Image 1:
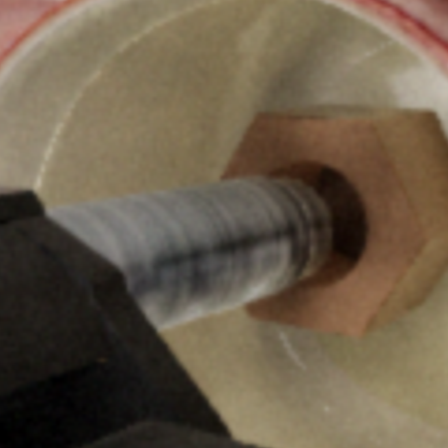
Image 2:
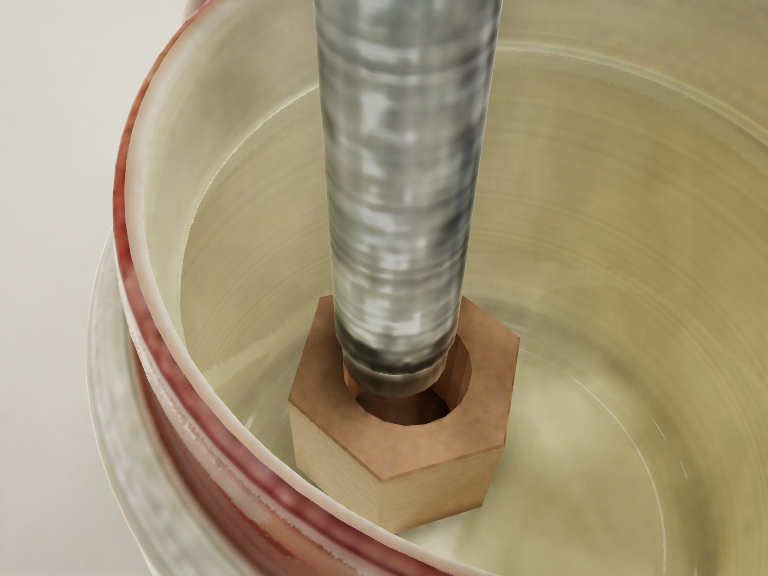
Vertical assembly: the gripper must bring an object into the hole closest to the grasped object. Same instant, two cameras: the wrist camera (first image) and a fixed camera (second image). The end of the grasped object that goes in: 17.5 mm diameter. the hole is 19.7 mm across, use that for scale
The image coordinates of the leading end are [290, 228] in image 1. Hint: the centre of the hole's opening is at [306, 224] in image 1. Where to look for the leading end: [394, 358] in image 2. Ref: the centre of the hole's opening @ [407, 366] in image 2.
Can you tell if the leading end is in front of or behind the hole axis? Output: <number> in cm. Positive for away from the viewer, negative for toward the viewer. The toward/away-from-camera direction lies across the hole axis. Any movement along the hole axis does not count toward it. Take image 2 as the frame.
0.07
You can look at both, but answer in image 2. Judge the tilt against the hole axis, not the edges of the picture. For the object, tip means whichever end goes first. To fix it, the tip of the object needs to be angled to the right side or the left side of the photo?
It needs to be angled to the left side.
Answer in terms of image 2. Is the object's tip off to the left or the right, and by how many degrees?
The right, 1.8°
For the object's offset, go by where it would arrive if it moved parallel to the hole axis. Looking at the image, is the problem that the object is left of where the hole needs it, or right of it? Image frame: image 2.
It's left of it.
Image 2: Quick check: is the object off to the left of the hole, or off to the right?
It's off to the left.
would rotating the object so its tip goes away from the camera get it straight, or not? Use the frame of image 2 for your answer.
yes
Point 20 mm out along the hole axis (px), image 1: [242, 244]
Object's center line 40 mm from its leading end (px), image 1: [132, 265]
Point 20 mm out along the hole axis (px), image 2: [416, 293]
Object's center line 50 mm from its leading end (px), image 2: [403, 102]
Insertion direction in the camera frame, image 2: [-0.04, 0.56, 0.83]
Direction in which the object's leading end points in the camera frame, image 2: [-0.01, 0.60, 0.80]
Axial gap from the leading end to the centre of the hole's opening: 0.09 cm
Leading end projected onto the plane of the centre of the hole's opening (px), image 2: [394, 360]
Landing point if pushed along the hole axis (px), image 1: [293, 227]
